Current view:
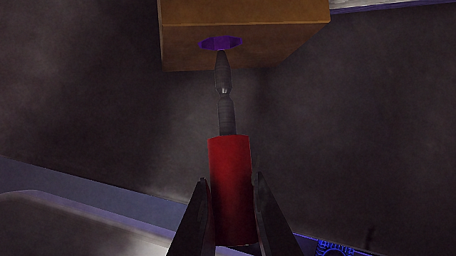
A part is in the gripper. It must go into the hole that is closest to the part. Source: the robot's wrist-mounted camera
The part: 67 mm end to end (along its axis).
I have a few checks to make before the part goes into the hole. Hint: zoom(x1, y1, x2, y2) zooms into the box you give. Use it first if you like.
zoom(130, 30, 340, 240)
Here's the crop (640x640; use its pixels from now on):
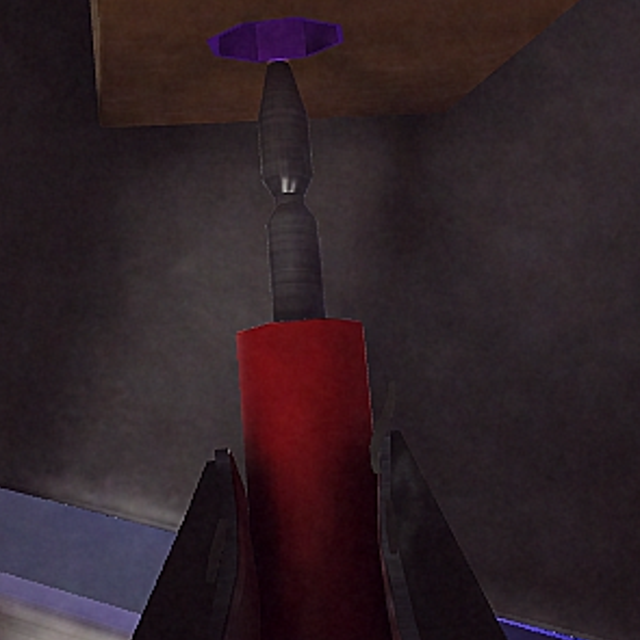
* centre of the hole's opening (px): (276, 41)
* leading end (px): (278, 63)
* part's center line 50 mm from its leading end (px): (314, 489)
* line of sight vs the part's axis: 67°
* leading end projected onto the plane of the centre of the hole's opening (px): (274, 20)
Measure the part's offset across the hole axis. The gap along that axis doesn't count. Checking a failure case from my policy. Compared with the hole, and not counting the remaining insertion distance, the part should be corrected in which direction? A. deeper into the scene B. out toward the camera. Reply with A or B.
A
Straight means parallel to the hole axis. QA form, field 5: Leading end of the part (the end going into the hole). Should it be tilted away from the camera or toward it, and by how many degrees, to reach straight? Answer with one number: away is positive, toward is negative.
-7°
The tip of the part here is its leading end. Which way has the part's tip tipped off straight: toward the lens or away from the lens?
Away from the lens, by 7°.
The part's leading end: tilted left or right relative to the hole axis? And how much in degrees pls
0°
